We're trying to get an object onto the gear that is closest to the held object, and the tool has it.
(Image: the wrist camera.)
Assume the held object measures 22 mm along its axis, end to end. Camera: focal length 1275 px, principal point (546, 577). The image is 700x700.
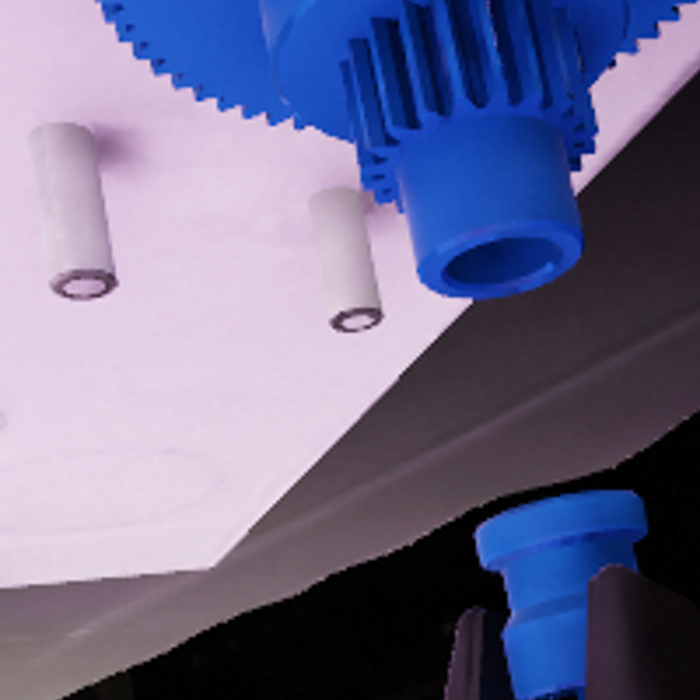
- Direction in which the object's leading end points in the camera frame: [-0.21, -0.97, 0.14]
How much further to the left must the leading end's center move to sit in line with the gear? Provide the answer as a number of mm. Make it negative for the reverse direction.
+0.2
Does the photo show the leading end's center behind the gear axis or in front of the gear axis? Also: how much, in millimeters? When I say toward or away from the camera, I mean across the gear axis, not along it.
In front, 1.7 mm
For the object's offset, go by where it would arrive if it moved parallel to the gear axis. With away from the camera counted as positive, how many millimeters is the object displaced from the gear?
-1.7 mm
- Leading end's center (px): (557, 513)
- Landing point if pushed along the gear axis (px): (503, 257)
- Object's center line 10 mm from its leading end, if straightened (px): (581, 627)
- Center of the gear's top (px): (502, 265)
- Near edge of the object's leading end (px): (554, 496)
